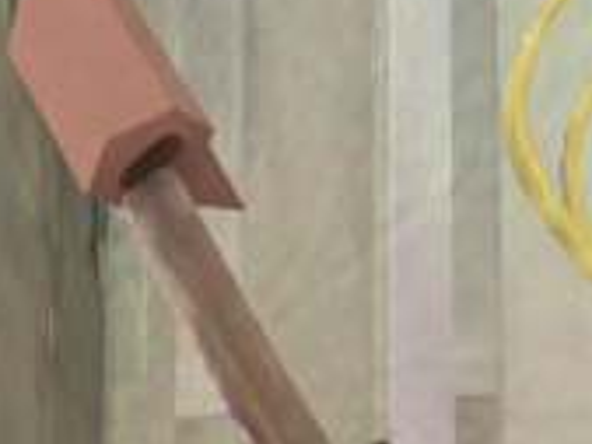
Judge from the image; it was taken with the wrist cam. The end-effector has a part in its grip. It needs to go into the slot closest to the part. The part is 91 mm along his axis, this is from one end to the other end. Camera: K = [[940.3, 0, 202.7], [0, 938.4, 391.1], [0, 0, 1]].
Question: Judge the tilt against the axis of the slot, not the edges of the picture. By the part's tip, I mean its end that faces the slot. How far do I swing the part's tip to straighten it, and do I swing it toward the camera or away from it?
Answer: 9°, away from the camera
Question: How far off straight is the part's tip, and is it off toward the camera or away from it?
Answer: 9°, toward the camera
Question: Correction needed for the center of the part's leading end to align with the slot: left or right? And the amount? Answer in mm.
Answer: right, 2.9 mm
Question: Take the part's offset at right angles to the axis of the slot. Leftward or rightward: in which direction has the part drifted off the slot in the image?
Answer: Leftward
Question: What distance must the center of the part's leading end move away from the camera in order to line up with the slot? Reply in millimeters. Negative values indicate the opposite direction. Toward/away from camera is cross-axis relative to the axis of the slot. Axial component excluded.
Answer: -4.2
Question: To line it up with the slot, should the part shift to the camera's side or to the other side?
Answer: the camera's side
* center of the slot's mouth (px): (150, 163)
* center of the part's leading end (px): (145, 185)
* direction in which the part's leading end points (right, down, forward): [-0.48, -0.85, 0.22]
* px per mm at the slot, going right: 5.5
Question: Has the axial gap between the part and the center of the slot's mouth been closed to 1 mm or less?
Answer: yes
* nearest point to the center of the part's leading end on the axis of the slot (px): (152, 165)
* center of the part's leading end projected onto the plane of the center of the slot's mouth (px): (144, 182)
